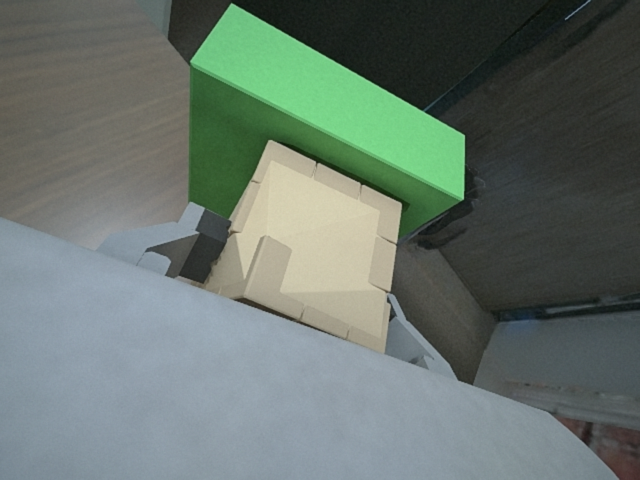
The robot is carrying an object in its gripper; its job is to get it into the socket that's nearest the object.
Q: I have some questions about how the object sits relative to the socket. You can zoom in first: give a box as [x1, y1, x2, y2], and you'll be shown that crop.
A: [120, 0, 470, 350]
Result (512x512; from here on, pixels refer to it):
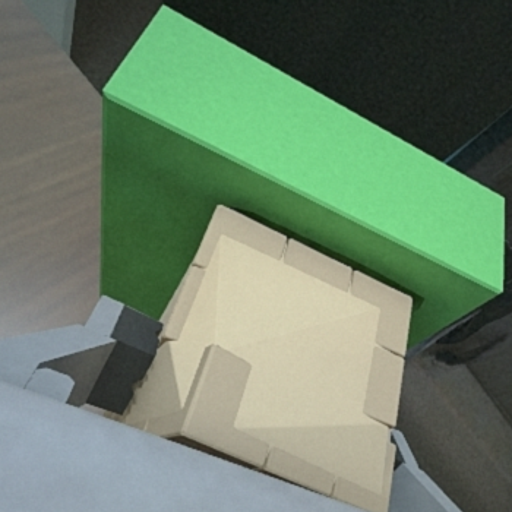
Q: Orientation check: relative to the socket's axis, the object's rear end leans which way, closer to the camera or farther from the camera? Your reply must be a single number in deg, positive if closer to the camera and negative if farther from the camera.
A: -1
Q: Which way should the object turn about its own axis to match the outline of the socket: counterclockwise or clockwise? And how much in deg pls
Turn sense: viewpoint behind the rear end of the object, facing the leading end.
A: 1° counterclockwise
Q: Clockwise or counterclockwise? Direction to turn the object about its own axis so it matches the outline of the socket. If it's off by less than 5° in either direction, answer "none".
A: none
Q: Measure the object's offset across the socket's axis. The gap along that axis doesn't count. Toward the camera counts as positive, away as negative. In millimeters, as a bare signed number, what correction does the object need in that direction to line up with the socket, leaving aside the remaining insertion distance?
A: -4.5
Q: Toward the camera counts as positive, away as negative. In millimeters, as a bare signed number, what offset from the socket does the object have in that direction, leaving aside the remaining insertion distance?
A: 4.5
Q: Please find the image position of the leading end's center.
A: (281, 301)
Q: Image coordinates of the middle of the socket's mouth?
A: (292, 304)
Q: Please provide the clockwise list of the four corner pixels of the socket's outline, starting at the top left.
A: (226, 199), (433, 298), (333, 370), (184, 309)
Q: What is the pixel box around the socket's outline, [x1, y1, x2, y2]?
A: [184, 199, 433, 370]
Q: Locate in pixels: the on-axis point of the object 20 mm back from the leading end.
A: (264, 359)
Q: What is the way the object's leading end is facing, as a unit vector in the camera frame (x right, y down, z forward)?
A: [0.23, -0.86, 0.45]
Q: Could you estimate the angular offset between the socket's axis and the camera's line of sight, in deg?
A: 57
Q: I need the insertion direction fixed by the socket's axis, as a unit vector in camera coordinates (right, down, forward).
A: [0.23, -0.86, 0.46]
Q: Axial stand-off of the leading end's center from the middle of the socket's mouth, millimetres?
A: 2.8 mm
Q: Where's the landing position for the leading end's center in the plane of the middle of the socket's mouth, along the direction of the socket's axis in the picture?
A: (283, 293)
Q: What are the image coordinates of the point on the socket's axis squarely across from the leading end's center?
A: (290, 312)
